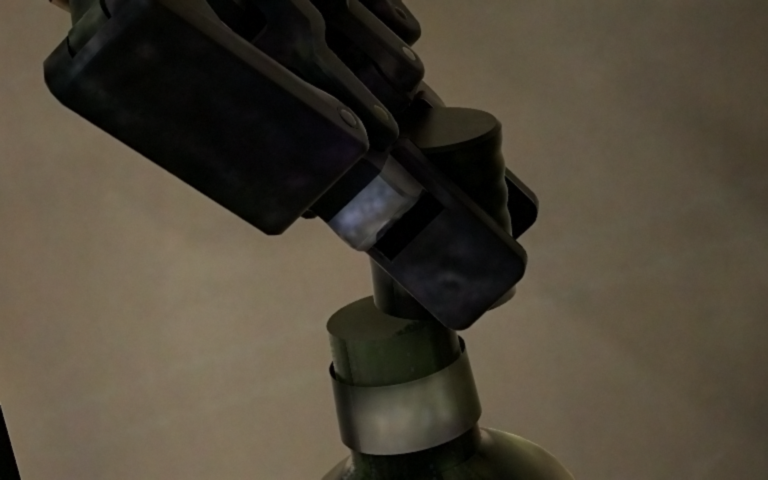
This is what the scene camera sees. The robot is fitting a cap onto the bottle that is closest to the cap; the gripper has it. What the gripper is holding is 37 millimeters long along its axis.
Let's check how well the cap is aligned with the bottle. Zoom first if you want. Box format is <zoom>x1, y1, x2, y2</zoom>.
<zoom>280, 80, 670, 470</zoom>
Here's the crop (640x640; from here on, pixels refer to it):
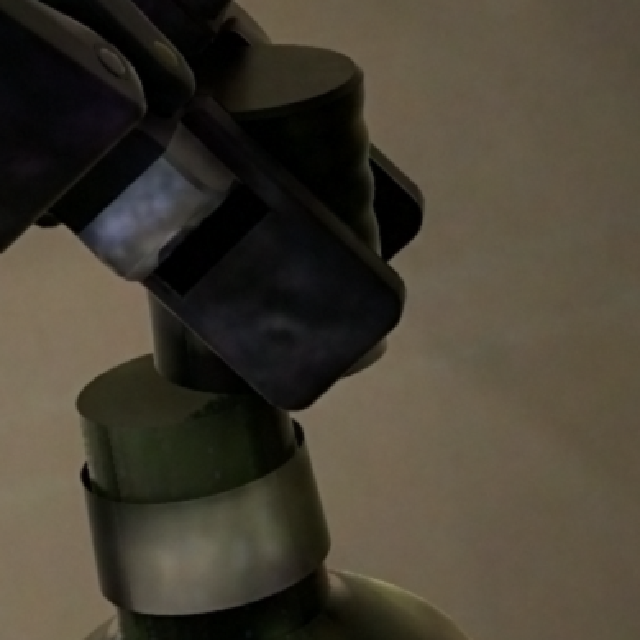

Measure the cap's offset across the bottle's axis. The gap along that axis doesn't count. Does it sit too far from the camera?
No.

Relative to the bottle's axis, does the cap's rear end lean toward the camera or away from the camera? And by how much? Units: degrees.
0 degrees

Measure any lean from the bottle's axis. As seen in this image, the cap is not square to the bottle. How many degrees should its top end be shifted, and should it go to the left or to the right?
5 degrees, to the left

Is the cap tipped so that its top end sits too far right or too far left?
right

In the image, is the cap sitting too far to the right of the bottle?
Yes

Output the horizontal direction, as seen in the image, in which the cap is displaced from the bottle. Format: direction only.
right

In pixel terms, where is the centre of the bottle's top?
[177, 384]

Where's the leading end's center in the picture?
[271, 350]

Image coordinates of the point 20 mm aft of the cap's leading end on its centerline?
[256, 206]

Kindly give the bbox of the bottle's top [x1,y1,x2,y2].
[76, 342, 278, 427]

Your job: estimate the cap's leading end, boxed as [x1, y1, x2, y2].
[154, 309, 388, 394]

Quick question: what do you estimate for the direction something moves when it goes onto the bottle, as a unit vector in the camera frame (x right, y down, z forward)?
[0.20, 0.92, 0.33]

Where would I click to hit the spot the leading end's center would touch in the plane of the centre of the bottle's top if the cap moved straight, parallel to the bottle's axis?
[278, 384]

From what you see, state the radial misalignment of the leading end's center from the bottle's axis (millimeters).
15
